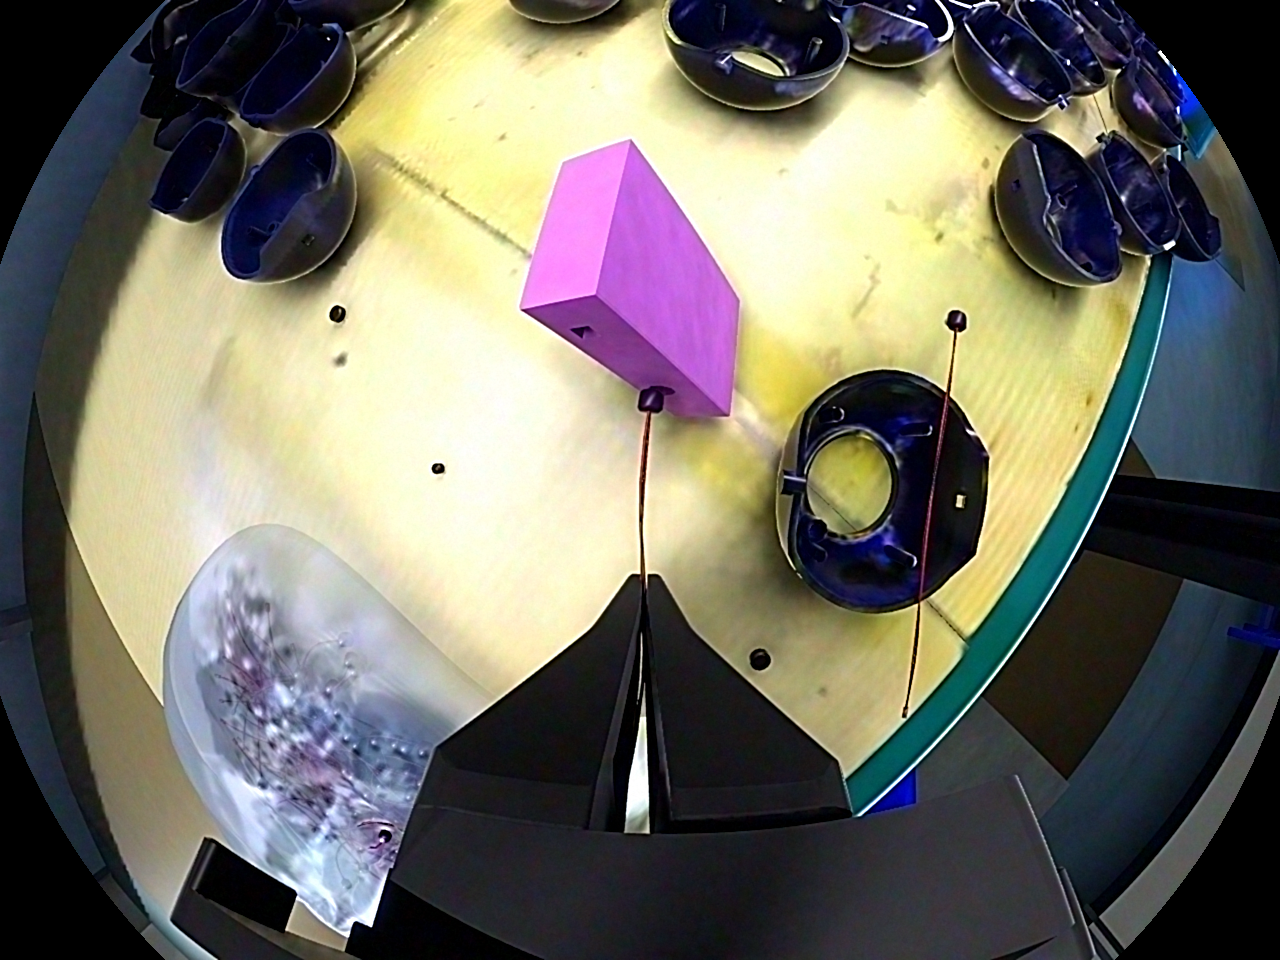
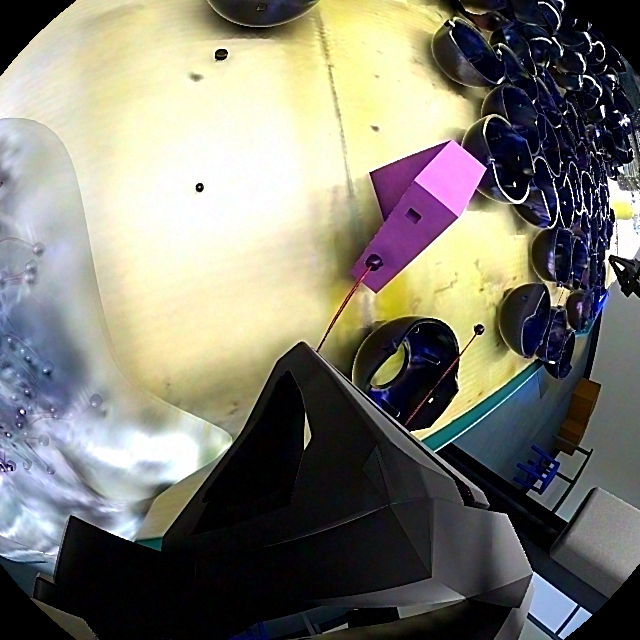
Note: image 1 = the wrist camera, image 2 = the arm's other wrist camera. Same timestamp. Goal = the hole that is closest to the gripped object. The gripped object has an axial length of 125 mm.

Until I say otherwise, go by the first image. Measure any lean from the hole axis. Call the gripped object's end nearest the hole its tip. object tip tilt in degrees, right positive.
-3
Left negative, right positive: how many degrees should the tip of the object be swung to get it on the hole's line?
3°
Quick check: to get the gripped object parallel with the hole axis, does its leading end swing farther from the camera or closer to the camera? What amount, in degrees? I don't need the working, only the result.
0°
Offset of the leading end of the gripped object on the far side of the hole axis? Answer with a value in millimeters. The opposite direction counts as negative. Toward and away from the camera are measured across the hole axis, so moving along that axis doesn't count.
-3.4
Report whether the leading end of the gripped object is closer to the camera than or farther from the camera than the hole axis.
Closer
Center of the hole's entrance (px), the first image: [662, 390]
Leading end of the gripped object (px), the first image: [651, 391]
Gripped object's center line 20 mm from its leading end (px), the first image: [644, 472]
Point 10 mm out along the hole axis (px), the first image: [657, 429]
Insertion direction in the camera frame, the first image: [0.14, -0.98, 0.12]
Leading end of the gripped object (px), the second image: [376, 258]
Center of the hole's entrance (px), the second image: [375, 261]
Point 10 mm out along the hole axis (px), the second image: [363, 276]
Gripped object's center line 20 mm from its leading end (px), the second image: [350, 294]
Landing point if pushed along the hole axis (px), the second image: [378, 255]
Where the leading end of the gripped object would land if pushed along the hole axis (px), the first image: [652, 385]
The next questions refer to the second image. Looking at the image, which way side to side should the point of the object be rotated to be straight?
Right
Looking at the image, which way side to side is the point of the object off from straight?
Left
